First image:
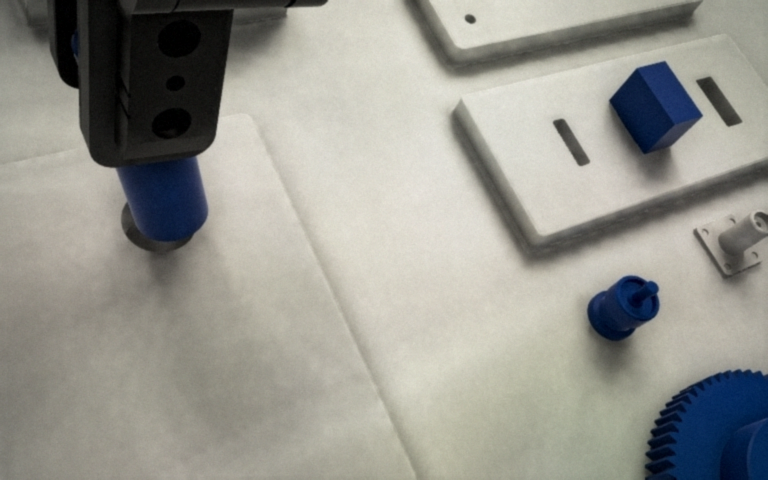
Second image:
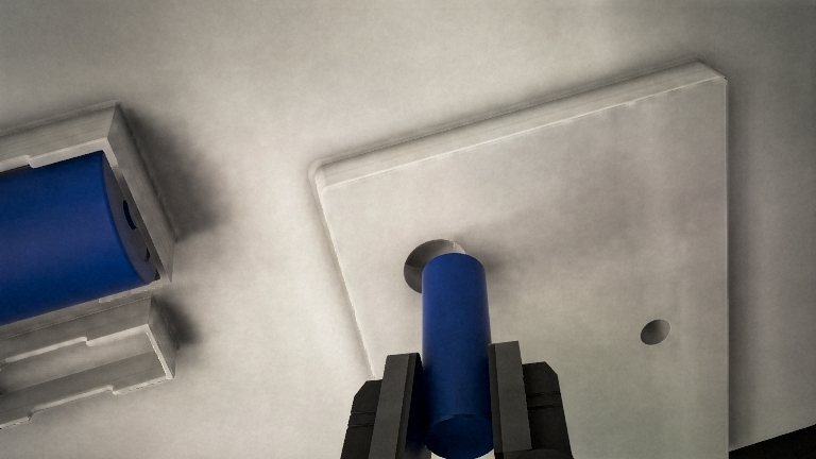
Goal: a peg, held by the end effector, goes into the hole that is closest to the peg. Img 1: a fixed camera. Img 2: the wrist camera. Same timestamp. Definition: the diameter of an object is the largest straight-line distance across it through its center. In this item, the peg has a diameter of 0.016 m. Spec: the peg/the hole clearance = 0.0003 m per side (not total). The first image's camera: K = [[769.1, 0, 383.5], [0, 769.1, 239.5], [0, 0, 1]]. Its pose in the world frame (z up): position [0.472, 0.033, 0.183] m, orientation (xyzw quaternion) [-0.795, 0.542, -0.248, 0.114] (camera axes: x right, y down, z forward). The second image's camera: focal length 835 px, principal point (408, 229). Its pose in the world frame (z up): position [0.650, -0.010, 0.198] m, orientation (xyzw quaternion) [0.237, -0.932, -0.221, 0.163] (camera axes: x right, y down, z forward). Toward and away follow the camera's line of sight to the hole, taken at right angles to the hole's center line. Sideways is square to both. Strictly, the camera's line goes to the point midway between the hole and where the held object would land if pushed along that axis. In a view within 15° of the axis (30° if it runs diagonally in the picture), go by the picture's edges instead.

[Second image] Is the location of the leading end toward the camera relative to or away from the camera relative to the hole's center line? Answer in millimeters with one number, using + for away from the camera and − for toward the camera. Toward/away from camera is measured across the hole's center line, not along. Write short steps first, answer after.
The second image: leading end at (453, 275), hole at (436, 268)
The first image: leading end at (172, 214), hole at (159, 219)
Let g be the gap along the axis, d the offset away from the second image's camera, and s the offset to the right in the second image
s ≈ 3.4 mm
In the second image it looks 3.4 mm out along the axis: 0.57 g + 0.82 d - 0.01 s = 3.4
In the first image it looks 1.3 mm out along the axis: 0.47 g - 0.44 d - 0.76 s = 1.3
Solving: g = 7.4 mm, d = -0.9 mm
Answer: -0.9
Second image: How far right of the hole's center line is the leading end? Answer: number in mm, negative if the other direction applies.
3.4
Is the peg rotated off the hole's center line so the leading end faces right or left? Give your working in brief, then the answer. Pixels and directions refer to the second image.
Leading end at (453, 275)
30 mm back along its center line: (457, 367)
If it were straight, that would be at (486, 347)
The difference has a component of 34.9 px left
At about 4.49 px/mm, that's 34.9 / 4.49 = 7.8 mm
Its tail end leans asin(7.8 / 30) = 15° that way, so its leading end points right
Answer: right
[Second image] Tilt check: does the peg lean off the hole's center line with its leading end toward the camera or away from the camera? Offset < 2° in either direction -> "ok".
toward
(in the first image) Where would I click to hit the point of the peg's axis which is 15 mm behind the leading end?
(158, 168)
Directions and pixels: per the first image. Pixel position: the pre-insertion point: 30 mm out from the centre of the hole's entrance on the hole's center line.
(163, 147)
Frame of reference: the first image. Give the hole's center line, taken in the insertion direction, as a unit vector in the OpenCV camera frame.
[-0.27, 0.45, 0.85]
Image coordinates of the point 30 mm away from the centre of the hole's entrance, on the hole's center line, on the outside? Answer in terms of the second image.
(465, 337)
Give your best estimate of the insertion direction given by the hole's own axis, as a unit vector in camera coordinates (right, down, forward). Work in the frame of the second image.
[-0.20, -0.49, 0.85]
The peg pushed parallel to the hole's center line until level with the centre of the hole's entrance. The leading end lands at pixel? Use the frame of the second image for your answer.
(446, 259)
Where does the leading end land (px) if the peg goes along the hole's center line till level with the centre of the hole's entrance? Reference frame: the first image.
(170, 229)
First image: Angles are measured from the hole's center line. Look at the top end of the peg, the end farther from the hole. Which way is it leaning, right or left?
Left
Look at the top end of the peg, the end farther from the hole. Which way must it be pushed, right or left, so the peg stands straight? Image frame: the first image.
Right
